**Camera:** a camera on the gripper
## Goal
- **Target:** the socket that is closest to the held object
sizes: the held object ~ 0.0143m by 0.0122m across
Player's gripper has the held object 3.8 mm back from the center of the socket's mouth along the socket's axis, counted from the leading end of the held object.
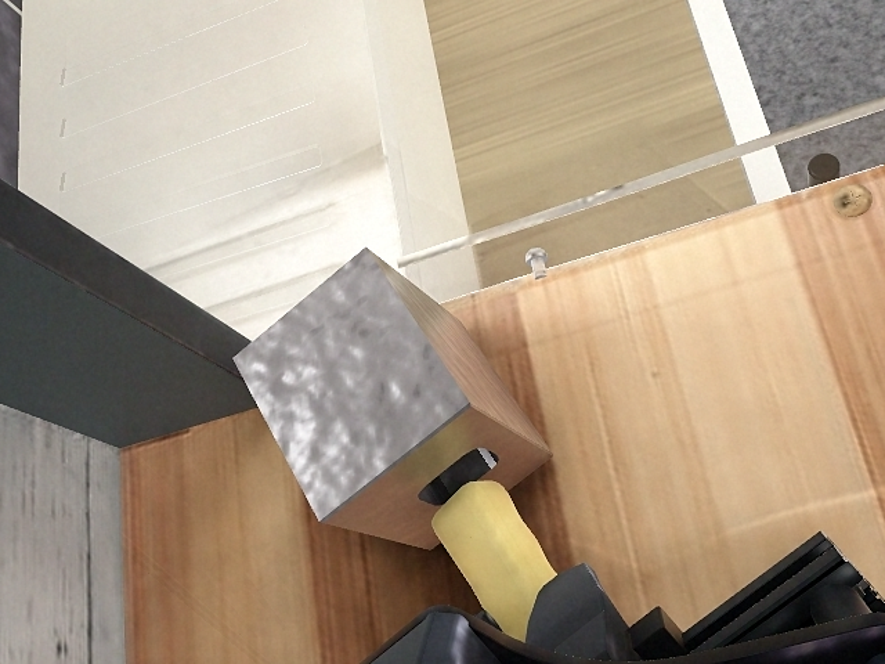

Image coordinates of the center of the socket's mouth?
(458, 477)
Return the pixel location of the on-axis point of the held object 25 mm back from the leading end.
(531, 607)
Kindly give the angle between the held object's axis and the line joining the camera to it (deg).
71°
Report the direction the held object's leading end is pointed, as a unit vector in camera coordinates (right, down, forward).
[-0.51, -0.73, 0.46]
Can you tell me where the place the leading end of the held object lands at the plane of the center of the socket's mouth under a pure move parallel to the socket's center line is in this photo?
(451, 481)
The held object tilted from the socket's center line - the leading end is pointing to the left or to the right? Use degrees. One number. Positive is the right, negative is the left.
-1
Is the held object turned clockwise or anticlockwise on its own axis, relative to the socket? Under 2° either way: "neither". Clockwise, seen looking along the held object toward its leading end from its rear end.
anticlockwise
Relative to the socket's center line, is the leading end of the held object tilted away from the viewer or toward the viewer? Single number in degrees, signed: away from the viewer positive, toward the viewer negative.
-1
